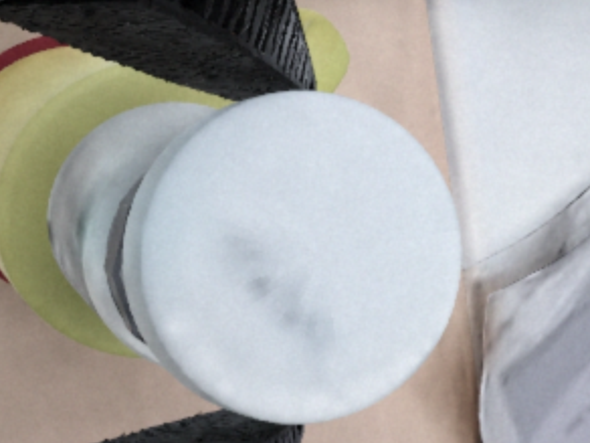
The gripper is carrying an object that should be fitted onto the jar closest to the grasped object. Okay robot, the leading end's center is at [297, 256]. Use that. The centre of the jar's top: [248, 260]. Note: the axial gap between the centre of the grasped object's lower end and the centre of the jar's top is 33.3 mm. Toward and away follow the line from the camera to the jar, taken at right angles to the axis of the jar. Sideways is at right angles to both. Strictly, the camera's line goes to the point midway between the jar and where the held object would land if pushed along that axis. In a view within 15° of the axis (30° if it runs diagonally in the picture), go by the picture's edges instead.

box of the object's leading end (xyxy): [122, 95, 436, 418]
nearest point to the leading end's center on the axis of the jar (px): [310, 299]
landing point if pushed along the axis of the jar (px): [236, 221]
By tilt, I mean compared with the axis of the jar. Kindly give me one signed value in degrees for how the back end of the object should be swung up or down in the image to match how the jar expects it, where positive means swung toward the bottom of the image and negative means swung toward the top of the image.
+11°
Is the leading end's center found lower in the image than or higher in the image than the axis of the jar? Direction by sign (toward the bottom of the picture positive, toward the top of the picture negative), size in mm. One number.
-5.6
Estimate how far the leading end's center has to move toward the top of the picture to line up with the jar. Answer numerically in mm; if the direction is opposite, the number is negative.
-5.6
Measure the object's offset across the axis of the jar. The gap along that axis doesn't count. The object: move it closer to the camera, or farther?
Farther
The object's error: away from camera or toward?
Toward the camera.
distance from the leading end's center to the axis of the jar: 9.0 mm
